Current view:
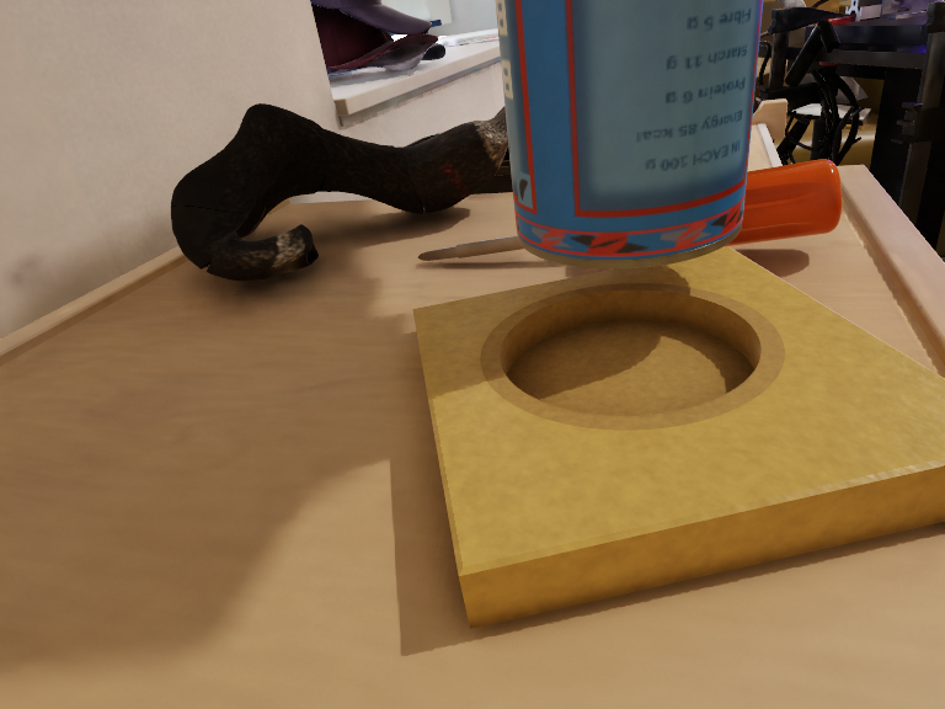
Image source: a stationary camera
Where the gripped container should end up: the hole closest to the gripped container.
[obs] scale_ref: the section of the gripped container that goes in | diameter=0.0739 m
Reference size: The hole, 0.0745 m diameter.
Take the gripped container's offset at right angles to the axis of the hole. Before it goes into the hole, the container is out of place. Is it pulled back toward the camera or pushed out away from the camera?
Pushed out
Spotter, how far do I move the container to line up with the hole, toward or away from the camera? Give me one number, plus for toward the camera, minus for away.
+44.9 mm
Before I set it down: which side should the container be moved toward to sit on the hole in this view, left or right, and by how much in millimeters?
Left, 1.5 millimeters
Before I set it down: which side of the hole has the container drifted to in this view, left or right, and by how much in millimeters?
Right, 1.5 millimeters
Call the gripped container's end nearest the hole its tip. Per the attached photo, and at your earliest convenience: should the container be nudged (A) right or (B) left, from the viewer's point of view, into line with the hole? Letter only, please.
B
